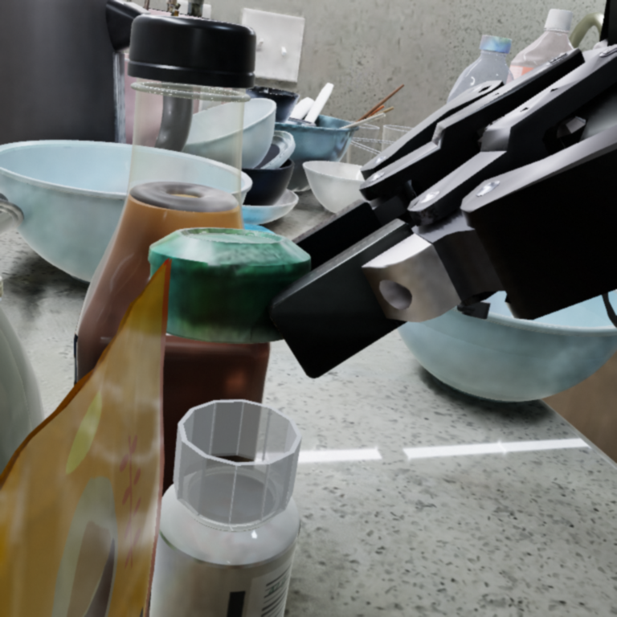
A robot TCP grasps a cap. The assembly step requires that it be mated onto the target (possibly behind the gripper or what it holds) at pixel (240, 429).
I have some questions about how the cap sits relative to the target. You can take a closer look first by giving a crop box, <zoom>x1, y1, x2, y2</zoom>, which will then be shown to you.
<zoom>30, 170, 410, 550</zoom>
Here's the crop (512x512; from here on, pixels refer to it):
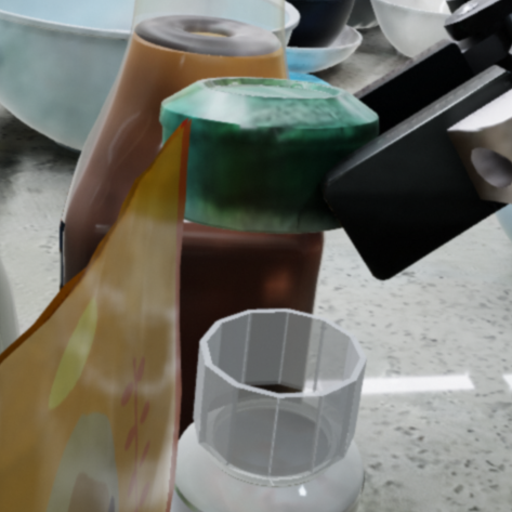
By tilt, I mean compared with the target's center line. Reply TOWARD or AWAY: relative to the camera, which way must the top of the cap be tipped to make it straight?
TOWARD
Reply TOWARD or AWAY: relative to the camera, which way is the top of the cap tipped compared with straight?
AWAY
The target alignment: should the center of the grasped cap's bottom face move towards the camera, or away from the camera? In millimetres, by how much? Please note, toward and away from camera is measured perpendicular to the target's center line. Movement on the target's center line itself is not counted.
towards, 1.4 mm
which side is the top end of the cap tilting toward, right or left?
left
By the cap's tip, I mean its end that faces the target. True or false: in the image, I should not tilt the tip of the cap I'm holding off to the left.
False
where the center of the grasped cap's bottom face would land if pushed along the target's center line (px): (251, 342)
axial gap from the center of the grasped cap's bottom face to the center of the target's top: 30.1 mm
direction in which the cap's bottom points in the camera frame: [-0.07, 0.97, 0.24]
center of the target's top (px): (284, 349)
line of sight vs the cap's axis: 74.7 degrees
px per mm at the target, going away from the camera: 2.6
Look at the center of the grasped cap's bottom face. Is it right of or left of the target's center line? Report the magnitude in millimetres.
left, 6.7 mm
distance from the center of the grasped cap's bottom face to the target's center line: 6.9 mm
